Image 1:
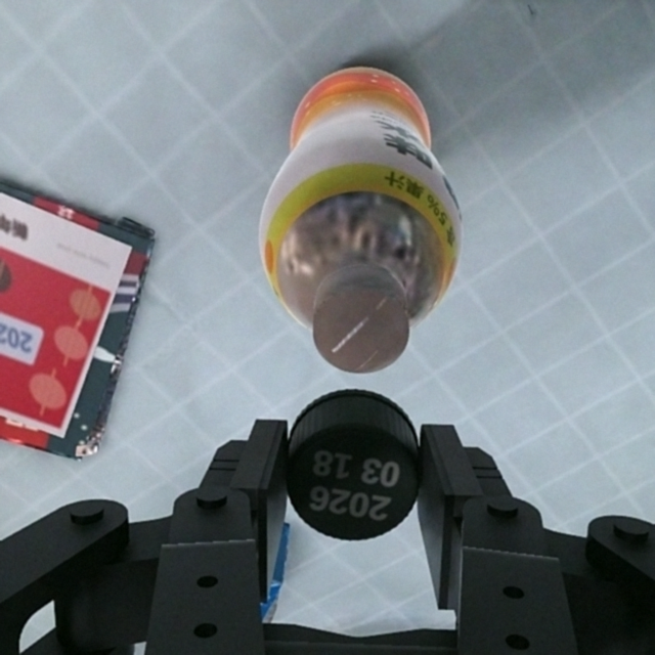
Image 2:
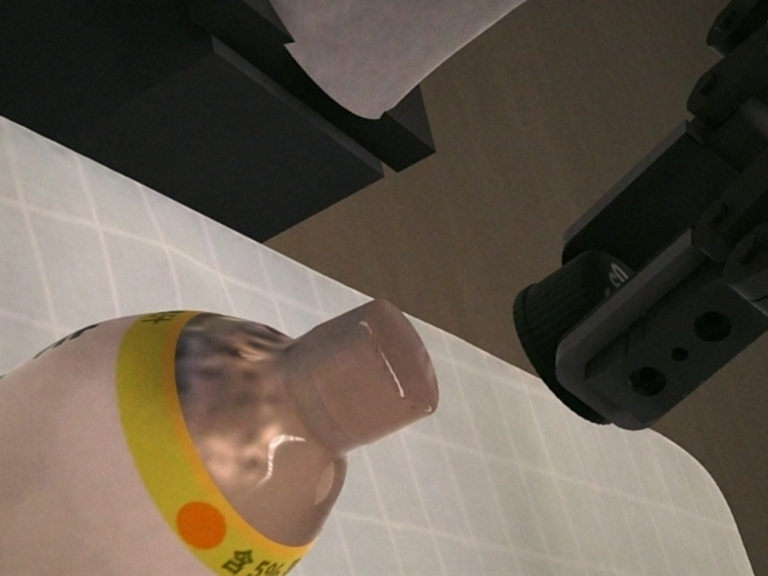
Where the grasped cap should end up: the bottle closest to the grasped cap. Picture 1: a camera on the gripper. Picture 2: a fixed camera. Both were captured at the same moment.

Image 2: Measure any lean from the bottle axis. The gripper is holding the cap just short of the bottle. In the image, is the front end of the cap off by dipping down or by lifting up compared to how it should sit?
down
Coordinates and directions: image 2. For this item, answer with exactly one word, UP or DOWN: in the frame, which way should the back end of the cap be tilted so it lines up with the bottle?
DOWN
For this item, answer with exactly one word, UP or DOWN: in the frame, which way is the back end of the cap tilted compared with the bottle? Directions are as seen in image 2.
UP
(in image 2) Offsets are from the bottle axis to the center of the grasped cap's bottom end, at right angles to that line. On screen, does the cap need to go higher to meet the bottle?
Yes
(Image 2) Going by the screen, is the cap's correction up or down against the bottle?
The correction is up on the screen.
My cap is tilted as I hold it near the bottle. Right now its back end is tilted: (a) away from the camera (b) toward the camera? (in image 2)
b
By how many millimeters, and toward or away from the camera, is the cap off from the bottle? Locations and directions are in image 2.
6.1 mm away from the camera.
